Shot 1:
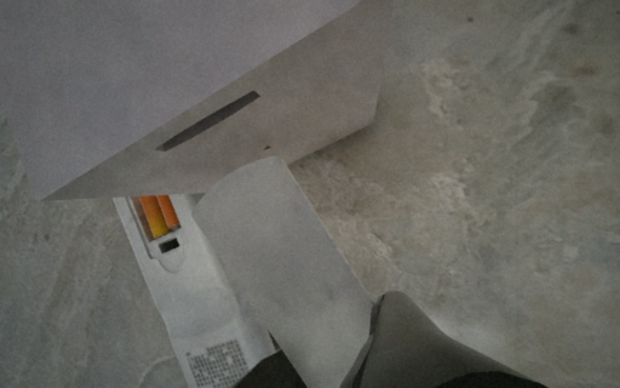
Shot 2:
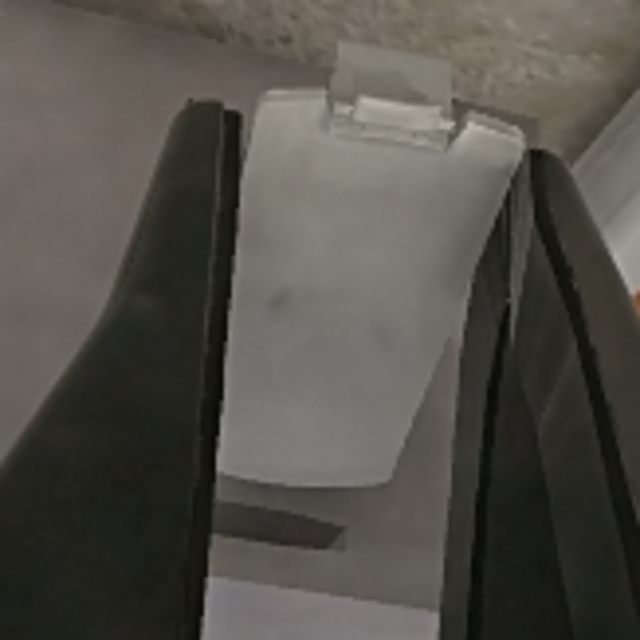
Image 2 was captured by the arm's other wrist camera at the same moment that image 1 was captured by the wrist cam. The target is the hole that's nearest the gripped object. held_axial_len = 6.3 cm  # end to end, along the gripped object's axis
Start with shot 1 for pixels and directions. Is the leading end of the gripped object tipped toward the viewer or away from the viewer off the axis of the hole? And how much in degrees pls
4° toward
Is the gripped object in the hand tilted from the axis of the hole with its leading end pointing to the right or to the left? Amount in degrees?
11° left
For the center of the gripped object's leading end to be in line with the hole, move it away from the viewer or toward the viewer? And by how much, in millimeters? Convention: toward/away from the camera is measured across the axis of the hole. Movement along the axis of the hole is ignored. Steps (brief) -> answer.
Shot 1: leading end at (227, 176), hole at (205, 123)
Shot 2: leading end at (279, 474), hole at (242, 521)
Let g be the gap along the axis, d the offset away from shot 1's camera, and s the offset to the right in shot 1
s ≈ 0.0 mm
In shot 1 it looks 11.2 mm out along the axis: 0.89 g + 0.45 d = 11.2
In shot 2 it looks 6.5 mm out along the axis: 0.43 g + 0.9 d - 0.04 s = 6.5
Solving: g = 11.8 mm, d = 1.6 mm
Answer: 1.6 mm toward
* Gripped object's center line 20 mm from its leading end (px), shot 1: (277, 252)
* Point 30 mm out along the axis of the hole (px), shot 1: (259, 255)
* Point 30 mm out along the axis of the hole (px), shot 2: (321, 422)
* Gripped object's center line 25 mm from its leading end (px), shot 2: (320, 347)
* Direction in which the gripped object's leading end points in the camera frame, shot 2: [-0.20, 0.74, 0.64]
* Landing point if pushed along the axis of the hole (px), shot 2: (250, 511)
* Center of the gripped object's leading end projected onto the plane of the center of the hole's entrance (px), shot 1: (207, 127)
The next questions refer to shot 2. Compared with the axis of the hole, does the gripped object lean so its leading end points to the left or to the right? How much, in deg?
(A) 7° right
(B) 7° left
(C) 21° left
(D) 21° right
A
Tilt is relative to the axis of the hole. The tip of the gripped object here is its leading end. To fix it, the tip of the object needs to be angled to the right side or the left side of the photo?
It needs to be angled to the left side.
